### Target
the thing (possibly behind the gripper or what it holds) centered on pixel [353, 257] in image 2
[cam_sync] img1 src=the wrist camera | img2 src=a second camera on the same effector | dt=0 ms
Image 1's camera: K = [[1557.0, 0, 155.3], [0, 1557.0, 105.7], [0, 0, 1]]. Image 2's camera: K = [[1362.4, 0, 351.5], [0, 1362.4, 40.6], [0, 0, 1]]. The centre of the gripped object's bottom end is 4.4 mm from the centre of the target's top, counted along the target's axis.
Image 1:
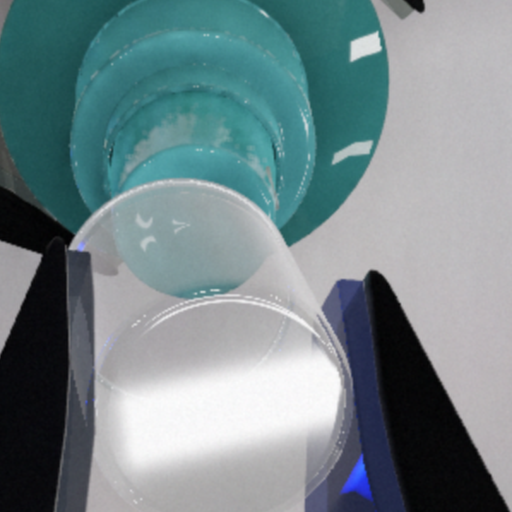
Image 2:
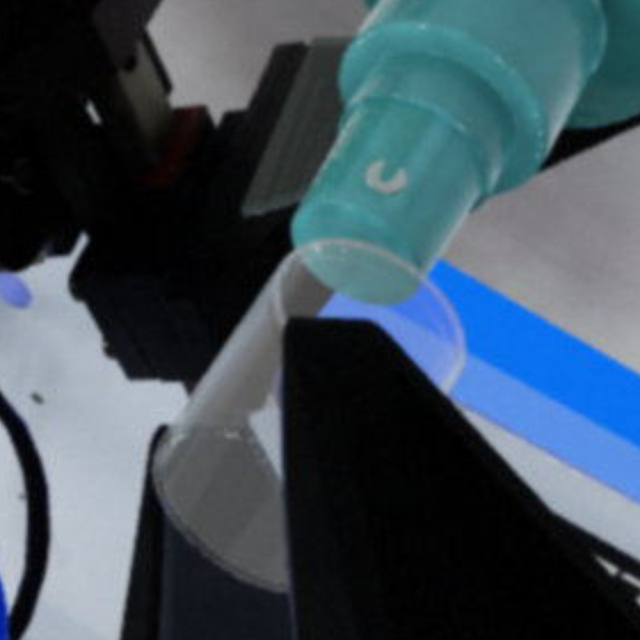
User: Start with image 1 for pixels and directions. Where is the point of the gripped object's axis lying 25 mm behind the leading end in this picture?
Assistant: (222, 411)

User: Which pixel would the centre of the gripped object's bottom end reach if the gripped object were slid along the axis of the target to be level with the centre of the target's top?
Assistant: (177, 274)

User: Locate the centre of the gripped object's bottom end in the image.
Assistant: (176, 293)

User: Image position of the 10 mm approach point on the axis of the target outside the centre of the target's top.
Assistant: (193, 267)

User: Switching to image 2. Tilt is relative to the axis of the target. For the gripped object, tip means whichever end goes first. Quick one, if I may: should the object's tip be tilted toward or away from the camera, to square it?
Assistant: Toward

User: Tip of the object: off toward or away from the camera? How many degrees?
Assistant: Away, 8°

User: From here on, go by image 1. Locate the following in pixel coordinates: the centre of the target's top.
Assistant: (193, 225)

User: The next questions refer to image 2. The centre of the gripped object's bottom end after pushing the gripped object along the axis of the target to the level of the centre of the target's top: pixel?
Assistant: (386, 289)

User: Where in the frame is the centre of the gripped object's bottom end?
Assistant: (368, 322)

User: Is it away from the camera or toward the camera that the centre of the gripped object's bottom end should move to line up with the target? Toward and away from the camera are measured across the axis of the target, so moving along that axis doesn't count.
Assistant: Toward

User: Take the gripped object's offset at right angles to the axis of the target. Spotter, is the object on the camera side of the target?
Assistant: No

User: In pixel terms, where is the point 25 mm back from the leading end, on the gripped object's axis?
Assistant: (248, 514)

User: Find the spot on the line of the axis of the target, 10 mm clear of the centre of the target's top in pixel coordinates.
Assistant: (308, 332)
